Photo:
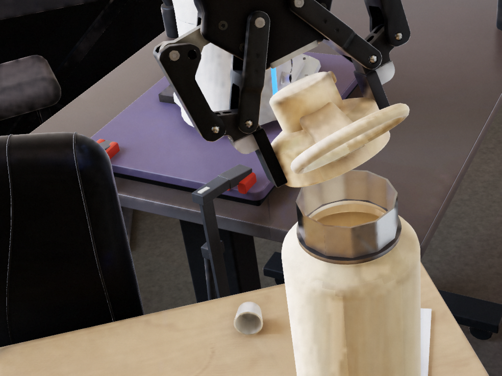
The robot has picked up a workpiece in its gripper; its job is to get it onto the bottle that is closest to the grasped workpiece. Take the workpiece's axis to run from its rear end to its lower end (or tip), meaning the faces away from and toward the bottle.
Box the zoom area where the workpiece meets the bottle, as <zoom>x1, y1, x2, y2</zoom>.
<zoom>220, 60, 460, 300</zoom>
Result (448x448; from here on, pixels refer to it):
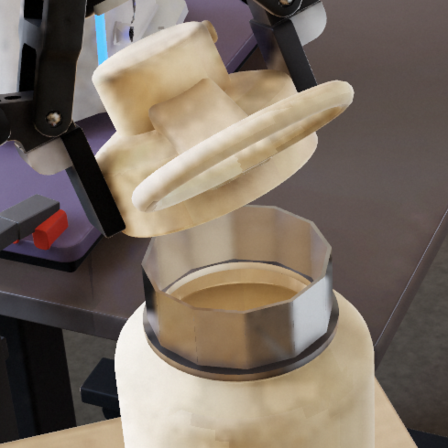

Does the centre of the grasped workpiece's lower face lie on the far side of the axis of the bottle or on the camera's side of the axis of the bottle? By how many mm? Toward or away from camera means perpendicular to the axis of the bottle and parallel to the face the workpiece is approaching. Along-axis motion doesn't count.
Camera's side, 1.4 mm

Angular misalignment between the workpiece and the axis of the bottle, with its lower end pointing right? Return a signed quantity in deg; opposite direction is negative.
20

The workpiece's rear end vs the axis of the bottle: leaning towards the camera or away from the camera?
Away

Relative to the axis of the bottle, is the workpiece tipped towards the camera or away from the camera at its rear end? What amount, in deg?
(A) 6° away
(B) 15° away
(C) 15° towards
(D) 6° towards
B

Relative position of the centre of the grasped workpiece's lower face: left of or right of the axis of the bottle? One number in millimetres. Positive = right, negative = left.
-4.1

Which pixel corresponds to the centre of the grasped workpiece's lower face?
(217,183)

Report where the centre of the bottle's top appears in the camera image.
(235,256)

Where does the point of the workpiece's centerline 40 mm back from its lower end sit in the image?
(166,74)

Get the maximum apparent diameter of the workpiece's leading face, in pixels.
218 px

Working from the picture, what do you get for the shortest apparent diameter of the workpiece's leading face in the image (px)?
60 px

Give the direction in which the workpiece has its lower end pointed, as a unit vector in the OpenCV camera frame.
[0.44, 0.86, 0.26]

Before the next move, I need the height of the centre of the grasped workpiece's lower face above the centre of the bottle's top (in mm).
30.3 mm

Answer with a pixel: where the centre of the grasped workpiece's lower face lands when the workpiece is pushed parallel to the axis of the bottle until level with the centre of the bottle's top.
(223,259)
